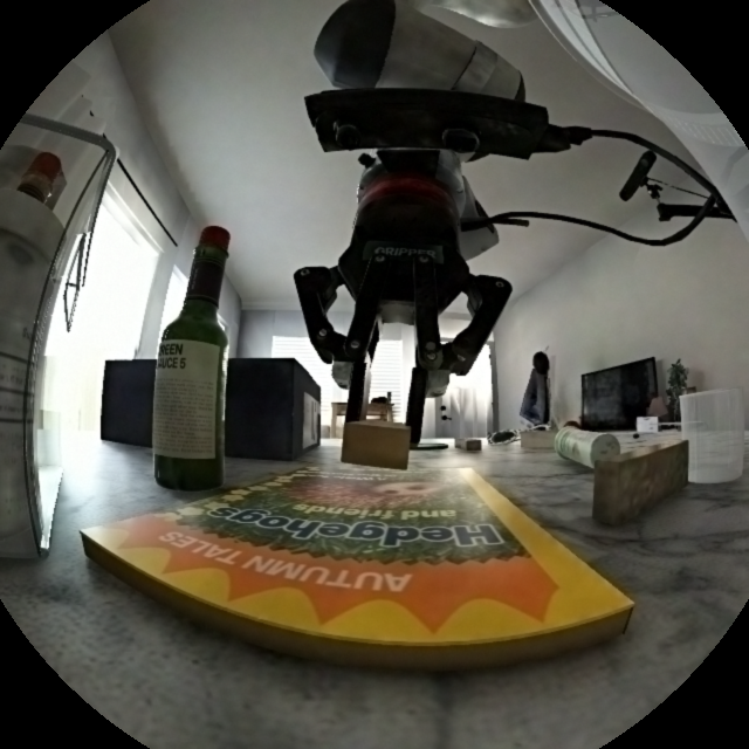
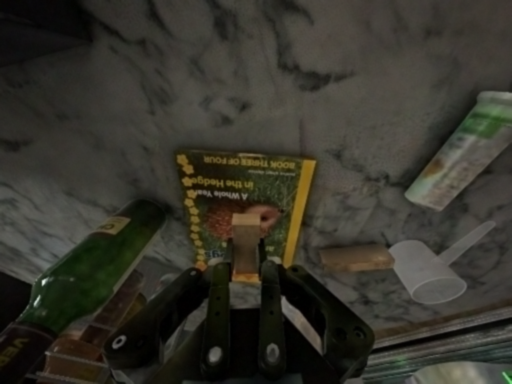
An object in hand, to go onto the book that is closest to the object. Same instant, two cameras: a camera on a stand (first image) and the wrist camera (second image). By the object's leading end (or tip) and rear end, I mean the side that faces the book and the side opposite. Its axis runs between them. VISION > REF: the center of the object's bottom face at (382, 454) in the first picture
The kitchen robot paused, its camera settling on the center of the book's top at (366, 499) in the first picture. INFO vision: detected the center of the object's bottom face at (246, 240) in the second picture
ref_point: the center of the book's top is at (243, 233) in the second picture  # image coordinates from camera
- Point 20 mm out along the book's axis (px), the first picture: (366, 457)
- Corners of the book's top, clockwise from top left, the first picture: (78, 530), (308, 465), (472, 467), (636, 603)
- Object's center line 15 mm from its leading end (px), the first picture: (385, 424)
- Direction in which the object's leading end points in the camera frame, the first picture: [-0.10, 0.99, -0.12]
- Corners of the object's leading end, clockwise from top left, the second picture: (233, 213), (260, 212), (257, 262), (236, 262)
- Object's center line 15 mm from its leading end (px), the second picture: (246, 252)
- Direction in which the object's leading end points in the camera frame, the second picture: [-0.04, -0.54, 0.84]
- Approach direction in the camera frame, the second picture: [0.06, -0.51, 0.86]
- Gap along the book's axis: 20.3 mm
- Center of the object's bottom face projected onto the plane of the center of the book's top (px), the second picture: (248, 227)
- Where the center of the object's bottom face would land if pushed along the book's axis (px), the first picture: (382, 494)
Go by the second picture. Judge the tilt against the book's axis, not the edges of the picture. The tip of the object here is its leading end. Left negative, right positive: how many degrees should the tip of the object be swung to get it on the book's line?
6°
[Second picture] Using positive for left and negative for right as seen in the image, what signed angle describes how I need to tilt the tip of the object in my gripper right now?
-6°
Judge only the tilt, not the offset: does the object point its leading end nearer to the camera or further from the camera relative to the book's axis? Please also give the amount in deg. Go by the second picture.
Nearer, 1°
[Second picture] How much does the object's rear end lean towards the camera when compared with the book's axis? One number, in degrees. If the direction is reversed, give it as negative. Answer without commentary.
-1
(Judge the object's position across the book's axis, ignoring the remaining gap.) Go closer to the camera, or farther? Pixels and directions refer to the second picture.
Farther.
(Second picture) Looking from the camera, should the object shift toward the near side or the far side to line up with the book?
Far side
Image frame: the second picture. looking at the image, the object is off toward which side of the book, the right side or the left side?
the right side
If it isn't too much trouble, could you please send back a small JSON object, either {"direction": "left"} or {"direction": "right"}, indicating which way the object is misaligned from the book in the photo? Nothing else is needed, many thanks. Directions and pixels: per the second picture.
{"direction": "right"}
